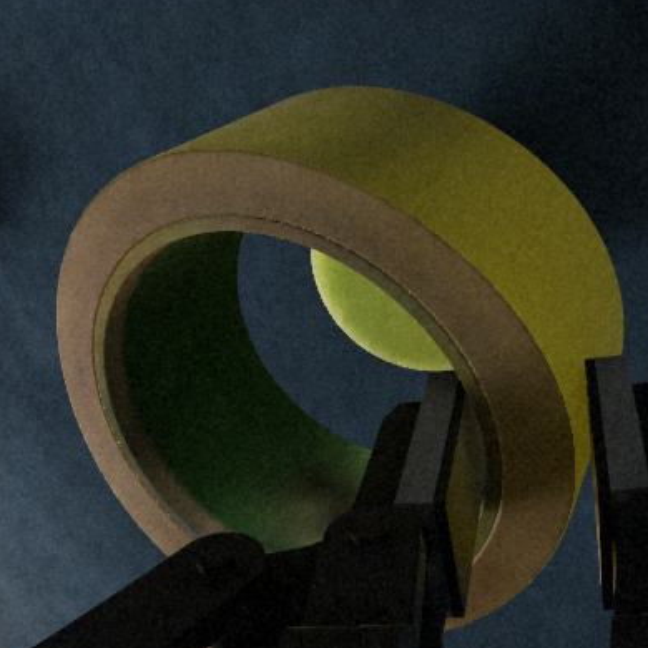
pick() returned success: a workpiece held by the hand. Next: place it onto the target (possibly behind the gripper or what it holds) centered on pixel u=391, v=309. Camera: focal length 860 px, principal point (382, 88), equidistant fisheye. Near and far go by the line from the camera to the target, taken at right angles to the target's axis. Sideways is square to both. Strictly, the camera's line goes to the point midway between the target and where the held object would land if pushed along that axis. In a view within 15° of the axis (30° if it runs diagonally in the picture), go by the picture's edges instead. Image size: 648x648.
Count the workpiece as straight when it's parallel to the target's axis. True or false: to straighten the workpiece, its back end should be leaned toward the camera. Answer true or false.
false
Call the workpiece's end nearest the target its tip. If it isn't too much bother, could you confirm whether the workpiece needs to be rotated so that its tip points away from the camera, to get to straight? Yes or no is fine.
No
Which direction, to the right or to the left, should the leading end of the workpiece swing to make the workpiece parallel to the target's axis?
left
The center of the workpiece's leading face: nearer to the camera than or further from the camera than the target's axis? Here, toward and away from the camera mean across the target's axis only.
nearer
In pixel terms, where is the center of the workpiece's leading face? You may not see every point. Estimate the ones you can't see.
(385, 317)
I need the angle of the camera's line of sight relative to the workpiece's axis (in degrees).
35.2 deg
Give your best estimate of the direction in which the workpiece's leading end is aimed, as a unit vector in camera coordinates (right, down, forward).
[0.39, -0.20, 0.90]
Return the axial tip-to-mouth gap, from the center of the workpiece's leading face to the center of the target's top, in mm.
8 mm
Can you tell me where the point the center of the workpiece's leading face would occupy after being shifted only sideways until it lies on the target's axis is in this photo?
(378, 326)
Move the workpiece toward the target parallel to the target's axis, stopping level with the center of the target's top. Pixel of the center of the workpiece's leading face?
(397, 299)
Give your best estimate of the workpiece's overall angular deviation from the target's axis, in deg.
6.0 deg
